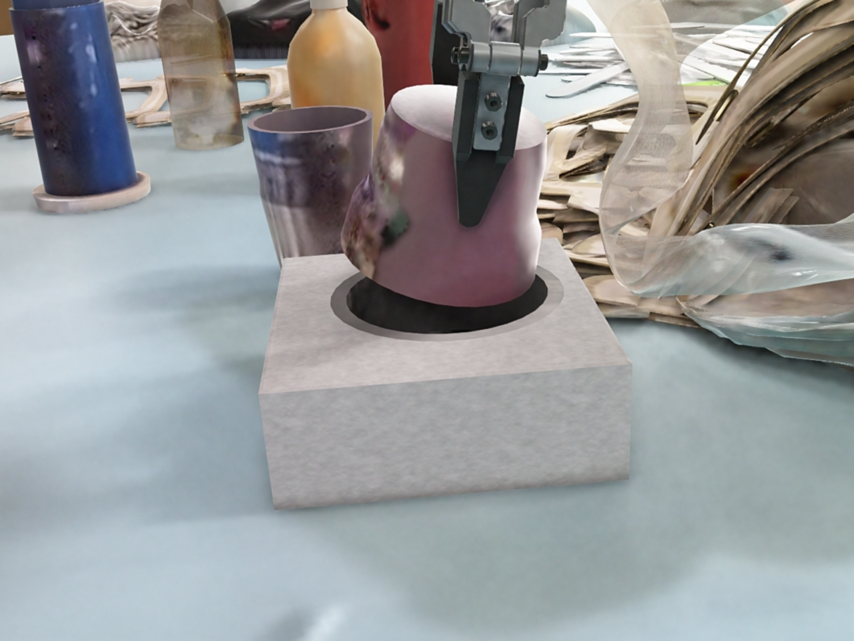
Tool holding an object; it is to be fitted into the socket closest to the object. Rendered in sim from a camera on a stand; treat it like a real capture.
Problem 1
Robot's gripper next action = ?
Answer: Swing the object's top 14.0 degrees to the left and 9.4 degrees away from the viewer, pivoting on its leading end. Shift the object 2 mm to the right and 3 mm toward the viewer. Then guide it straight in.
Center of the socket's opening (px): (446, 292)
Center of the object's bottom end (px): (438, 252)
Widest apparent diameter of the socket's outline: 202 px
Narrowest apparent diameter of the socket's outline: 75 px
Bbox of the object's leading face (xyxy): [340, 205, 534, 306]
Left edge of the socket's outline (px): (346, 297)
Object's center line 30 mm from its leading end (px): (453, 187)
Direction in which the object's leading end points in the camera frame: [-0.19, 0.83, 0.53]
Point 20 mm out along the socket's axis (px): (444, 247)
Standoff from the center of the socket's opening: 17 mm
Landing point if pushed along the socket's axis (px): (440, 290)
